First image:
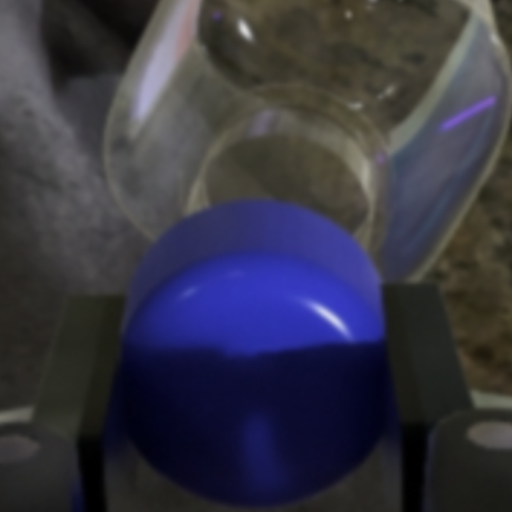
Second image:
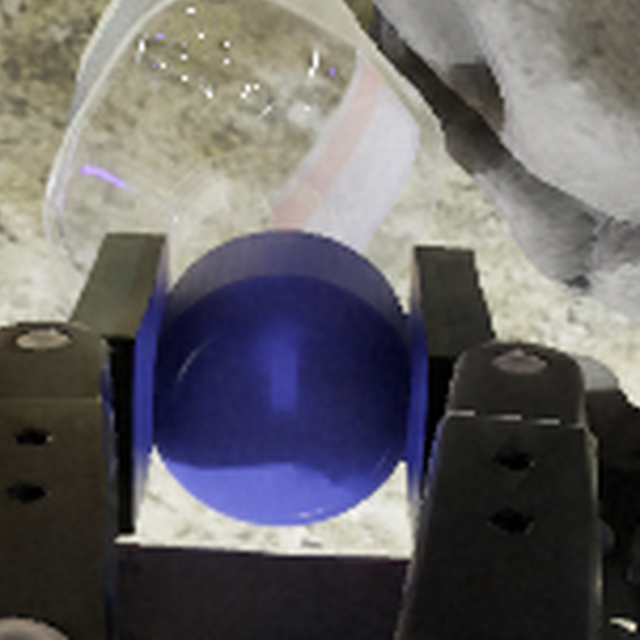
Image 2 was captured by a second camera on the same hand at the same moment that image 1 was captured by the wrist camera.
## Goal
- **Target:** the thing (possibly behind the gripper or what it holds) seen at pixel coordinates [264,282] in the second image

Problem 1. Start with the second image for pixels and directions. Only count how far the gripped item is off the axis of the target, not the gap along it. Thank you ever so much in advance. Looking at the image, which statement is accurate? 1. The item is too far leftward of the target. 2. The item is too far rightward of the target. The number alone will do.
2

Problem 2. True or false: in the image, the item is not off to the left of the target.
True

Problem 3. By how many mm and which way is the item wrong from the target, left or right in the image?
0.6 mm right

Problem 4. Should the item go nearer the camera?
No

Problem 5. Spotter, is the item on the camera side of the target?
Yes

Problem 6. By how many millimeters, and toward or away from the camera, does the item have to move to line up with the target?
1.6 mm away from the camera.

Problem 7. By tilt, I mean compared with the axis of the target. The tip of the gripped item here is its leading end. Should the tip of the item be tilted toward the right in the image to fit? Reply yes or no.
no

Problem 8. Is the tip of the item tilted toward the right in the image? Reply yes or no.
yes

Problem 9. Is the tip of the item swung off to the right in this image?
Yes.
